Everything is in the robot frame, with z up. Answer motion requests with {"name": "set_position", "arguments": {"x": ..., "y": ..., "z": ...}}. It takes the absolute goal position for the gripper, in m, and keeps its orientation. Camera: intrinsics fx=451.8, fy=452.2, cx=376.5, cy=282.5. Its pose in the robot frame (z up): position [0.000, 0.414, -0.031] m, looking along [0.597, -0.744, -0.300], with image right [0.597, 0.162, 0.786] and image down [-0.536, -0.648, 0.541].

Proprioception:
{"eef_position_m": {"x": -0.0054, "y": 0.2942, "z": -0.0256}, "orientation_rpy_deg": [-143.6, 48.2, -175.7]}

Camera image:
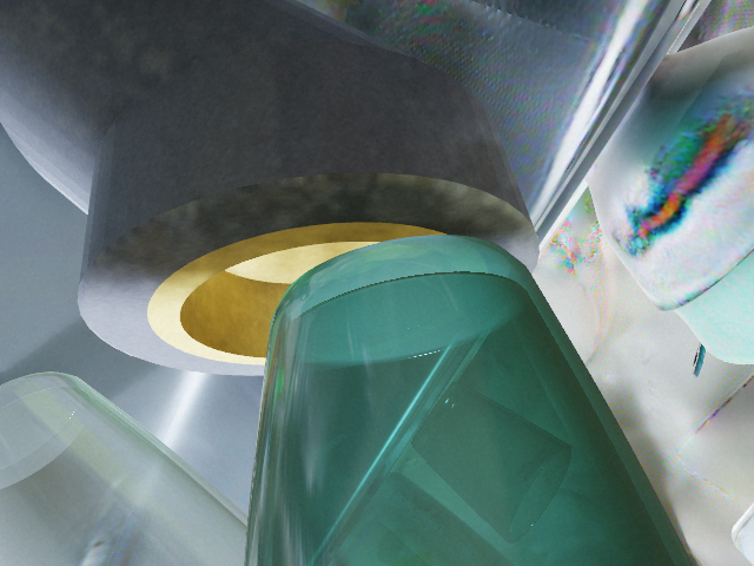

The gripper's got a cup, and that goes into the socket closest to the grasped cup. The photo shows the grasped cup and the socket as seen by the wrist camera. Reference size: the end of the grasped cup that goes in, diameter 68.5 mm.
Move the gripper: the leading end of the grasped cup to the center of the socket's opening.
{"name": "set_position", "arguments": {"x": -0.0146, "y": 0.2832, "z": -0.0387}}
